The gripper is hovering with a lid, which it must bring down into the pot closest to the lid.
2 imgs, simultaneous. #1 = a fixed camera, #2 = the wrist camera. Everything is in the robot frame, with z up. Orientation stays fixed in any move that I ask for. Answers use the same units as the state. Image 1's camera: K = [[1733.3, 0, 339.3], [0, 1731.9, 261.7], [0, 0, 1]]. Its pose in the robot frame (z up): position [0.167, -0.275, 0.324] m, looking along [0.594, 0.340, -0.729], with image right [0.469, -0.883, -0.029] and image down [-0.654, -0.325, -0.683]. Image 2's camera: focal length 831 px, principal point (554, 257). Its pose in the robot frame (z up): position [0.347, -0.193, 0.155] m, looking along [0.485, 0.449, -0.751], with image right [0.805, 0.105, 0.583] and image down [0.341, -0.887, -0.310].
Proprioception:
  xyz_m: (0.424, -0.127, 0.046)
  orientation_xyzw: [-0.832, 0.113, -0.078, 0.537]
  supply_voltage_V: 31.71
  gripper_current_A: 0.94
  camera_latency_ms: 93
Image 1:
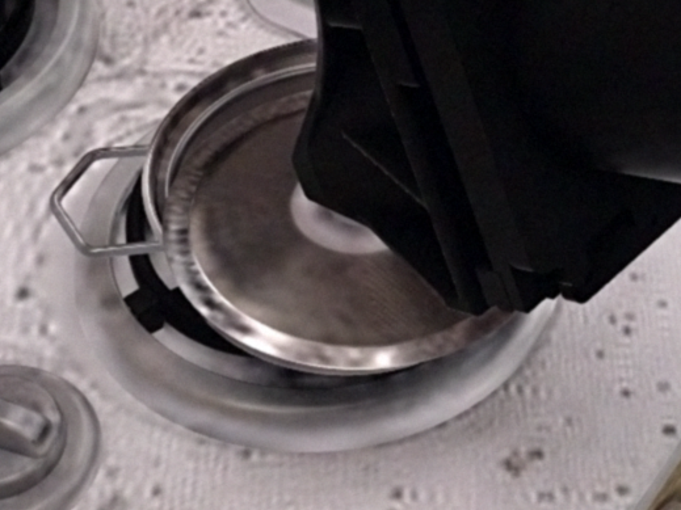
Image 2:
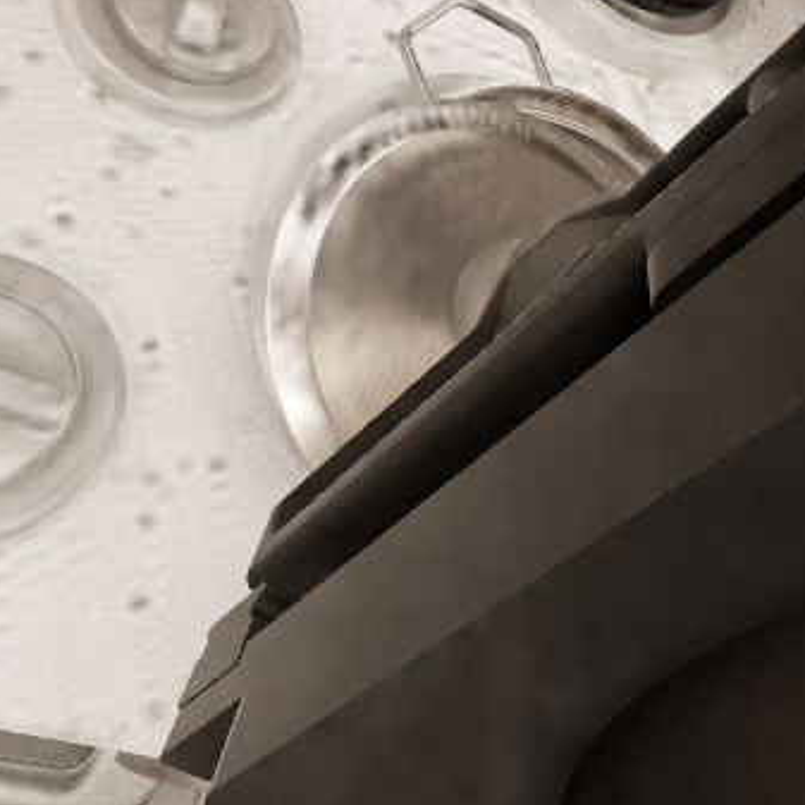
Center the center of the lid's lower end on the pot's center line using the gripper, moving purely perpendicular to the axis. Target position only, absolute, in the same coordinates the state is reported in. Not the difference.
(0.441, -0.115, 0.046)
